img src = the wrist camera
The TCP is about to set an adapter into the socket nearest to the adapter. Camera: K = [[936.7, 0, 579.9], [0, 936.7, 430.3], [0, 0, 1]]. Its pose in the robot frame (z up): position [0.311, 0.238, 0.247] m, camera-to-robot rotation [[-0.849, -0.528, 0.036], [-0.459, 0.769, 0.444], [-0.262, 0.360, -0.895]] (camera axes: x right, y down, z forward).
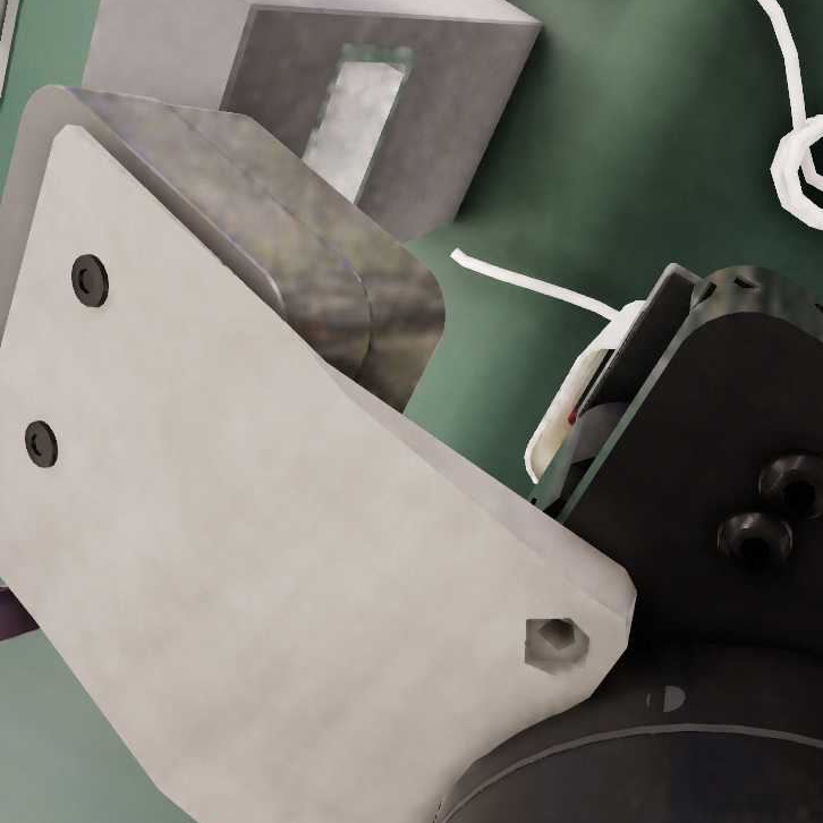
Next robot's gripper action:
Turn the adapter 6.5° clockwise, as seen from its tail end. Move the adapter 13 mm up in the image. Then push it straight in.
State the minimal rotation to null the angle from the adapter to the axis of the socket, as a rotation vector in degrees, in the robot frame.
[0, 0, 1]
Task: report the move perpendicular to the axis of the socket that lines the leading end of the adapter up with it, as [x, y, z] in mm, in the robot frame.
[0.0, -12.1, -5.1]
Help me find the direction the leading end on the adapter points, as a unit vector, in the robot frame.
[1.00, -0.01, 0.01]
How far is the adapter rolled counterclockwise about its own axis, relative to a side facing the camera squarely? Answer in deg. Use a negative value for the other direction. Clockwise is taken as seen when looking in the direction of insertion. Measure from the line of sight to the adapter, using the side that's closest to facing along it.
30.9
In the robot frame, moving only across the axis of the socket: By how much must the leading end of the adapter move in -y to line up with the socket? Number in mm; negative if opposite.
12
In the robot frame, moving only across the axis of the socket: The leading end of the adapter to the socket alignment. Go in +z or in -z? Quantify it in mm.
5 mm -z
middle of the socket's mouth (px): (344, 150)
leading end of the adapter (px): (573, 375)
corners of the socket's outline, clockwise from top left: (343, 61), (410, 59), (346, 221), (277, 244)
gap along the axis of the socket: 58 mm
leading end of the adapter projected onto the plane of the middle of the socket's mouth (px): (308, 211)
